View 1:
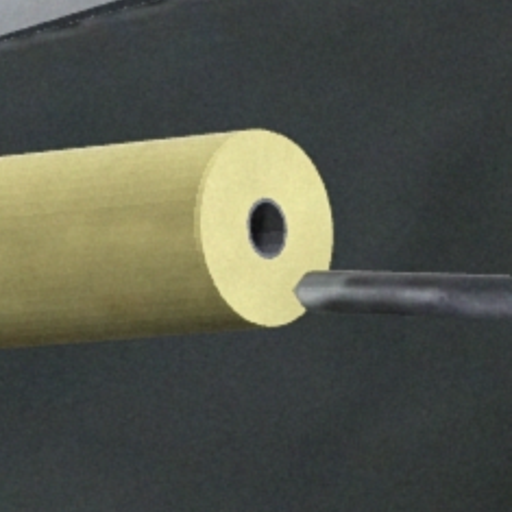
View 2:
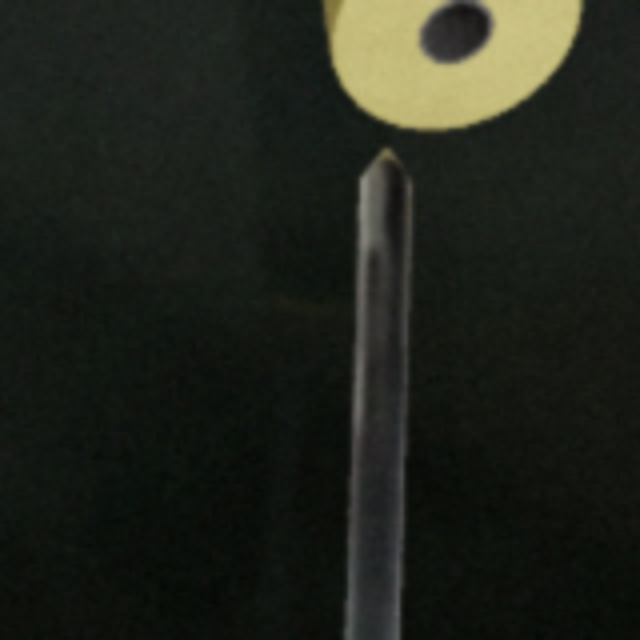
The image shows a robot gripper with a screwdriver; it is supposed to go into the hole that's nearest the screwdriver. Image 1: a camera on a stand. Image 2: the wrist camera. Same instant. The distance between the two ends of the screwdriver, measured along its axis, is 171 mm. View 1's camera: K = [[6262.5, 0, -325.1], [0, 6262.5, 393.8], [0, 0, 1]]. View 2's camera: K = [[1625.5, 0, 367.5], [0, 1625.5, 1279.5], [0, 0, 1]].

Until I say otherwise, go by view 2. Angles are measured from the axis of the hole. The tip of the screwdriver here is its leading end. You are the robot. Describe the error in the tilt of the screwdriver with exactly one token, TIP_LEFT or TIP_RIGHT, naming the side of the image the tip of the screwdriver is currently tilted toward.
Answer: TIP_RIGHT
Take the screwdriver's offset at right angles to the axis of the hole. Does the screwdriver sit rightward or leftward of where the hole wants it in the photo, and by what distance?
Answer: Leftward, 6.0 mm
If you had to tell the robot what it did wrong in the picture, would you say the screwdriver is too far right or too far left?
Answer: I'd say it's too far left.
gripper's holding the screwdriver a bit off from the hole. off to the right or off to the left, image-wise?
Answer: to the left
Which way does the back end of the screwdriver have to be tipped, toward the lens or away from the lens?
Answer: Away from the lens
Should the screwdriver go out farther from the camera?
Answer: No
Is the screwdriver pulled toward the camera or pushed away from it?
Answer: pushed
